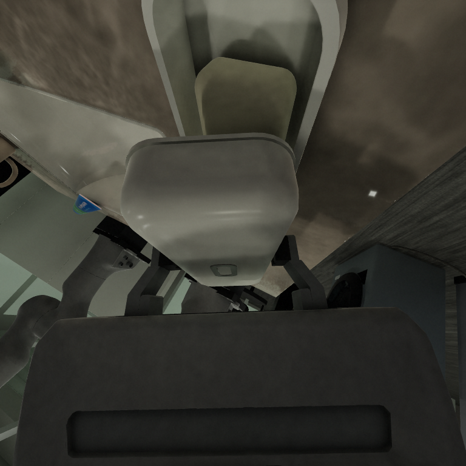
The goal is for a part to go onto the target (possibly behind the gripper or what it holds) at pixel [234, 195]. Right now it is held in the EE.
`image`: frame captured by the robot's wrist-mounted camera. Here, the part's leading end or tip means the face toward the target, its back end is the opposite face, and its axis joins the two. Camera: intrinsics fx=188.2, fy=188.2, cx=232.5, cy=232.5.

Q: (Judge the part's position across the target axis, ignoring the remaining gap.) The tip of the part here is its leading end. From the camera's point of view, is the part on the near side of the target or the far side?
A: The far side.
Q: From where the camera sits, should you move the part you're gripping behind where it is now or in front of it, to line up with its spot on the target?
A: In front
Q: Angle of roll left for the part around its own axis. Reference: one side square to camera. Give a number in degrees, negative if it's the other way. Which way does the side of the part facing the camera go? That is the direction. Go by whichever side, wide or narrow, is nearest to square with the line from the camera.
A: +5
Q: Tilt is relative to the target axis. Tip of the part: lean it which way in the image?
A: Right
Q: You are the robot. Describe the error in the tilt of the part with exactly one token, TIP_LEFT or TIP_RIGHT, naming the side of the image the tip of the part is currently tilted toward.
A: TIP_LEFT
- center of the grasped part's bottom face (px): [224, 232]
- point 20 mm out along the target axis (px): [220, 219]
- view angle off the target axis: 57 degrees
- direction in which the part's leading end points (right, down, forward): [-0.03, -0.91, 0.40]
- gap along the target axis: 20 mm
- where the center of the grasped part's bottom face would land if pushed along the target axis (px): [236, 210]
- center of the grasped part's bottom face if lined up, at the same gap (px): [220, 219]
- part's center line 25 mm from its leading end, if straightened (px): [206, 263]
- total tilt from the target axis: 28 degrees
